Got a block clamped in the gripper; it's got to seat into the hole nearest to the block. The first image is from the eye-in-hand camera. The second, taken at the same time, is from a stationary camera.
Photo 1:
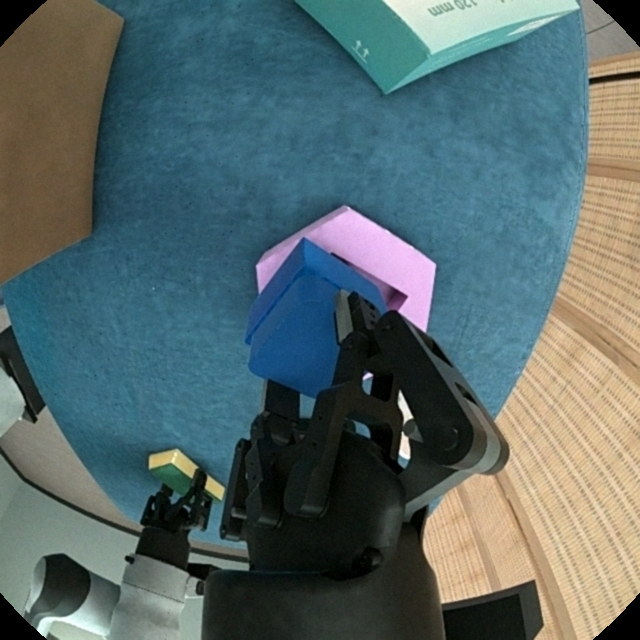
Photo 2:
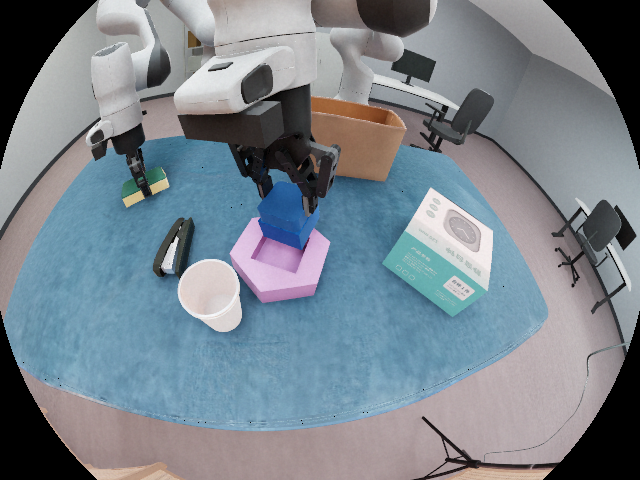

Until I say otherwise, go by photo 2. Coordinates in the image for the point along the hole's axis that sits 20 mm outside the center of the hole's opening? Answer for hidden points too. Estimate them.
[281, 239]
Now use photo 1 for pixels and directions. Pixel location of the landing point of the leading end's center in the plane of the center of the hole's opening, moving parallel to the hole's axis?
[314, 288]
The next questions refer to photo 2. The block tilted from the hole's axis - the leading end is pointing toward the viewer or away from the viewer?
away
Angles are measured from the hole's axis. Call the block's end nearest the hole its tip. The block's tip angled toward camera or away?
away
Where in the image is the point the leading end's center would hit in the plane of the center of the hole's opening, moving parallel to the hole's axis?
[291, 233]
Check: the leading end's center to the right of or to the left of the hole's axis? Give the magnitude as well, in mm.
14.2 mm right
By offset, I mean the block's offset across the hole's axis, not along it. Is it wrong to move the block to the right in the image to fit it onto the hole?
Yes
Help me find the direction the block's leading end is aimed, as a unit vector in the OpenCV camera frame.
[0.03, 0.55, 0.84]
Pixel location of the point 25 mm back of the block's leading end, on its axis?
[289, 216]
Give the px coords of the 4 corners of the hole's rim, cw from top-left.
[269, 224], [310, 237], [295, 273], [250, 258]
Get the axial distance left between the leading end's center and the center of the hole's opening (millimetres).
15.8
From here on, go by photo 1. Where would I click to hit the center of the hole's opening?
[347, 312]
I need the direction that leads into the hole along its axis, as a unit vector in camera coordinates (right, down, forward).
[-0.01, -0.46, 0.89]
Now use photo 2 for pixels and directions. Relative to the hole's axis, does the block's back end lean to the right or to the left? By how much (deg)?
11° left
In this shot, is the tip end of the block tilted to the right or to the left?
It's tilted to the right.
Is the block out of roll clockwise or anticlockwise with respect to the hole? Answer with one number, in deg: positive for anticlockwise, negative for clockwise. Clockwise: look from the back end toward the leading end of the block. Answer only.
-8
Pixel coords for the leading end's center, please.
[291, 226]
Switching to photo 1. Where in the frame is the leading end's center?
[314, 296]
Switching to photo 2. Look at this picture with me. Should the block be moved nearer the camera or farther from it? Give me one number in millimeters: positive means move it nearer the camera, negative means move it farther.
+29.6 mm
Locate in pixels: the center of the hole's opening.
[281, 247]
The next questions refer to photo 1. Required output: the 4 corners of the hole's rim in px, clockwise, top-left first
[331, 251], [408, 296], [360, 361], [287, 327]
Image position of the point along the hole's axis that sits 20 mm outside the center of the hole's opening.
[350, 324]
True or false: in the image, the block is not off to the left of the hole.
False
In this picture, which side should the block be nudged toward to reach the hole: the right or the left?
It should be nudged toward the right.
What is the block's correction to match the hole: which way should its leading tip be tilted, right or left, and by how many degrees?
Right, 2 degrees
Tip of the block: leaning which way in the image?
Left
